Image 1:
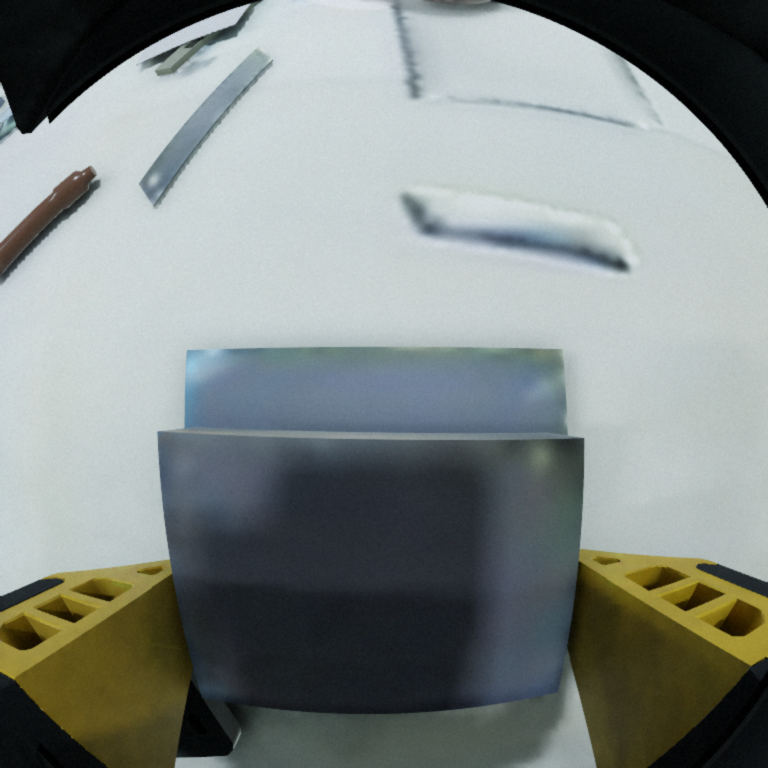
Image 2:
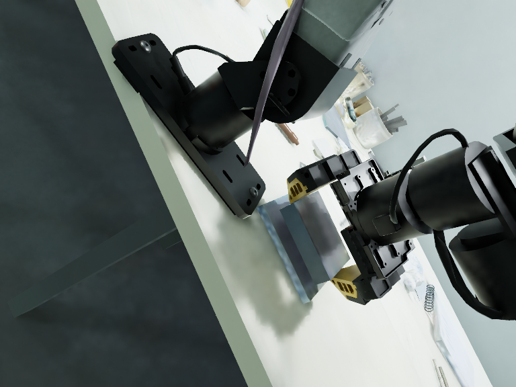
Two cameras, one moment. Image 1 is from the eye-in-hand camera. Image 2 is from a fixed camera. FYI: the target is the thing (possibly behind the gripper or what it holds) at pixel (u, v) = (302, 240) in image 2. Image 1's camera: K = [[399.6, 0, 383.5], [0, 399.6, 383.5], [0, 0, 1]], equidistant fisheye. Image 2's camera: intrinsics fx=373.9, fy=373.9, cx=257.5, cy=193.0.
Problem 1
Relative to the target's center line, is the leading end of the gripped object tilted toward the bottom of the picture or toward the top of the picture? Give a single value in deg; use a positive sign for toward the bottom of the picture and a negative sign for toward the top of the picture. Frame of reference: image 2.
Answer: -1
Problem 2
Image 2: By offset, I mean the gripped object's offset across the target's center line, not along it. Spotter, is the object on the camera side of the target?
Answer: Yes
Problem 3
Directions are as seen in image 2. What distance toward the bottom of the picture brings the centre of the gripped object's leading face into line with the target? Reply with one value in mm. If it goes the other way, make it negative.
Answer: -1
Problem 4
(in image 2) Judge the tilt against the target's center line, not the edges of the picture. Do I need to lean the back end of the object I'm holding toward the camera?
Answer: No.
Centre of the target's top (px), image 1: [375, 516]
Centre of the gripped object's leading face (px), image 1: [374, 563]
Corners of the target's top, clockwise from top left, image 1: [186, 349], [563, 345], [557, 644], [201, 649]
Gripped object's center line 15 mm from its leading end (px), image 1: [374, 588]
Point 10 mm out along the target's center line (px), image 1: [375, 524]
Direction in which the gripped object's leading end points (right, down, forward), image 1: [-0.02, 0.05, 1.00]
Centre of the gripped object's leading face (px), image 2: [309, 237]
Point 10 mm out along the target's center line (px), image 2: [309, 237]
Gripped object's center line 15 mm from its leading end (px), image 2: [320, 233]
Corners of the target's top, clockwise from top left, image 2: [262, 203], [296, 190], [336, 271], [310, 302]
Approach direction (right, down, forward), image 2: [-0.77, 0.41, 0.49]
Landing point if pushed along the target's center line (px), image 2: [299, 241]
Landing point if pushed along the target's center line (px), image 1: [375, 547]
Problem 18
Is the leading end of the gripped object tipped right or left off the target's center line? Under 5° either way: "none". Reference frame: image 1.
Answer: none
